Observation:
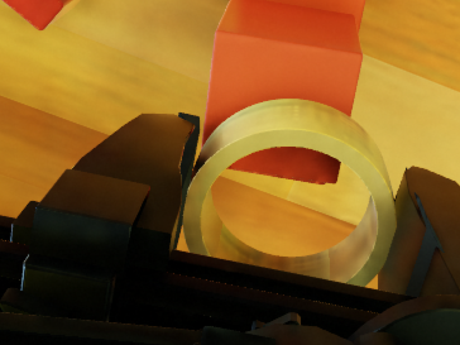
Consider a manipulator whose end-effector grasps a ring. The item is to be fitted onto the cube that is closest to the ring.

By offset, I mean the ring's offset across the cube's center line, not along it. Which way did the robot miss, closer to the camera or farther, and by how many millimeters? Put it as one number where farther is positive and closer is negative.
+17 mm
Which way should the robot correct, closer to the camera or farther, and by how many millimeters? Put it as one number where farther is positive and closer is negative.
-17 mm
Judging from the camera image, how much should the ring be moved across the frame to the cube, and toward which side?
3 mm toward the left
